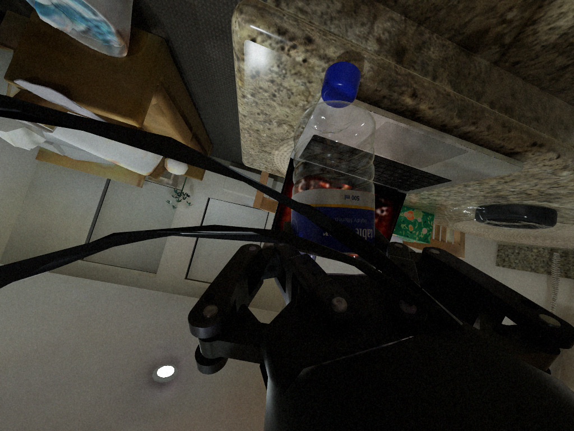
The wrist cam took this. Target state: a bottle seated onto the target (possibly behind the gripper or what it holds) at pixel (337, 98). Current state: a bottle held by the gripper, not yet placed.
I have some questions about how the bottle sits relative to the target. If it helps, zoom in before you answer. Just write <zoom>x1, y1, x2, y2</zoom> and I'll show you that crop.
<zoom>220, 20, 430, 230</zoom>
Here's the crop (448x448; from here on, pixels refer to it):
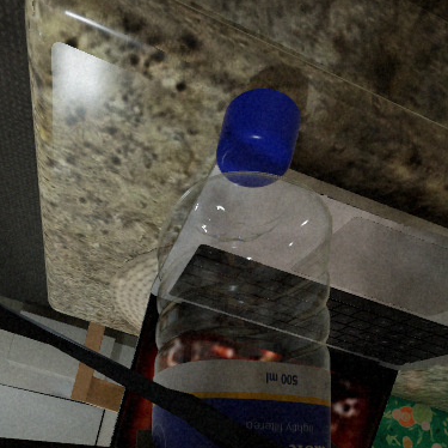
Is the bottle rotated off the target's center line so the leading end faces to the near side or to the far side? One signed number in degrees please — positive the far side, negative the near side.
-2
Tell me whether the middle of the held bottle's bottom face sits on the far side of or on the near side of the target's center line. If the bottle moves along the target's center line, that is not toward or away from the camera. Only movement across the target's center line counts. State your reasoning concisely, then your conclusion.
Leading end at (239, 212), target at (250, 167)
Gap along the axis ≈ 22.2 mm
Pushed straight on, it lands at (251, 161)
Its miss has a component of 5.5 px to the near side
Scale that way ≈ 1.85 px/mm
Offset = 5.5 / 1.85 = 3.0 mm
Final answer: near side
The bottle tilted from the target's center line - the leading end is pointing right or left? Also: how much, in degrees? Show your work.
Leading end at (239, 212)
50 mm back along its center line: (236, 336)
If it were straight, that would be at (210, 332)
The difference has a component of 26.6 px right
At about 2.62 px/mm, that's 26.6 / 2.62 = 10.2 mm
Its rear end leans asin(10.2 / 50) = 12° that way, so its leading end points left
Final answer: left, 12°
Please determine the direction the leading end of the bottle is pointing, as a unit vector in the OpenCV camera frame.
[0.04, -1.00, 0.08]
